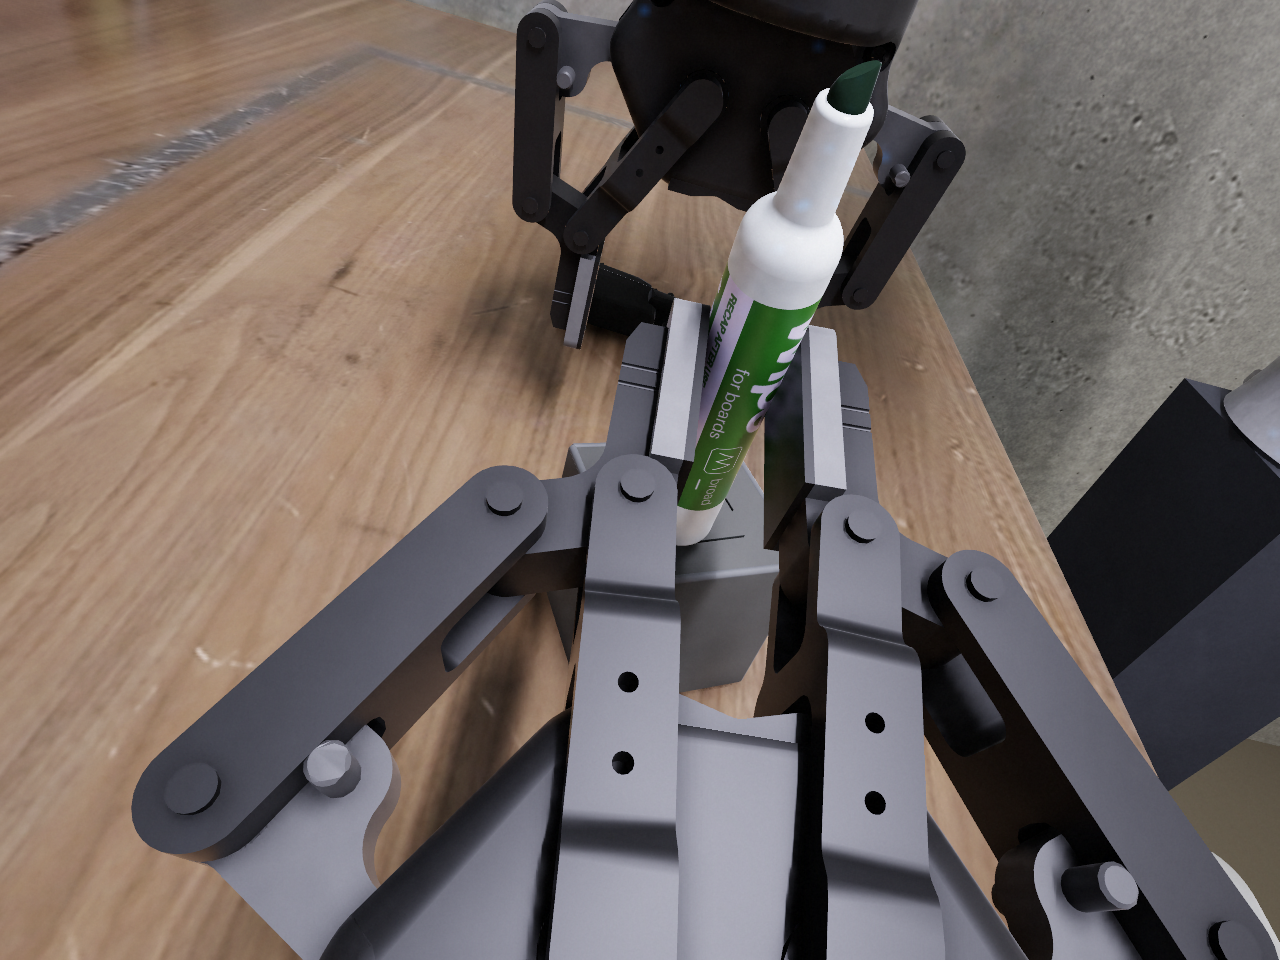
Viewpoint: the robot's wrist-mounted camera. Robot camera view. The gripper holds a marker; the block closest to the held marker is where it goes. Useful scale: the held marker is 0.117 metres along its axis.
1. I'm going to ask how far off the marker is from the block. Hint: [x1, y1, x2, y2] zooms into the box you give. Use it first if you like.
[400, 160, 960, 720]
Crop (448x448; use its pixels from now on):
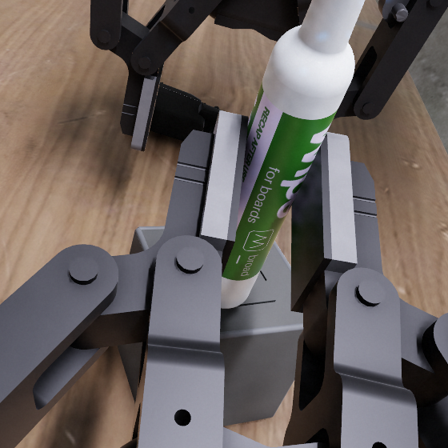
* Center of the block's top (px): (228, 273)
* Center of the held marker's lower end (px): (222, 283)
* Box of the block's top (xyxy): [134, 222, 329, 342]
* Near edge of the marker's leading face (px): (213, 306)
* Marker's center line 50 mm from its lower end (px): (261, 187)
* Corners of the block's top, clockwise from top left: (134, 226), (264, 222), (329, 325), (180, 342)
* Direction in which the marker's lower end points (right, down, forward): [-0.15, 0.52, 0.84]
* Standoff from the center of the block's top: 6.4 mm
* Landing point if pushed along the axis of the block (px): (217, 297)
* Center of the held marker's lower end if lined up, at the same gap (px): (233, 260)
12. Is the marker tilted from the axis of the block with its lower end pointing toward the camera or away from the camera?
Away
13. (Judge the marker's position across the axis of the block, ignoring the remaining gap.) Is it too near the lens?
Yes
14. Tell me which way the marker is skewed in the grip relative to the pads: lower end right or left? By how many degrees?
0°
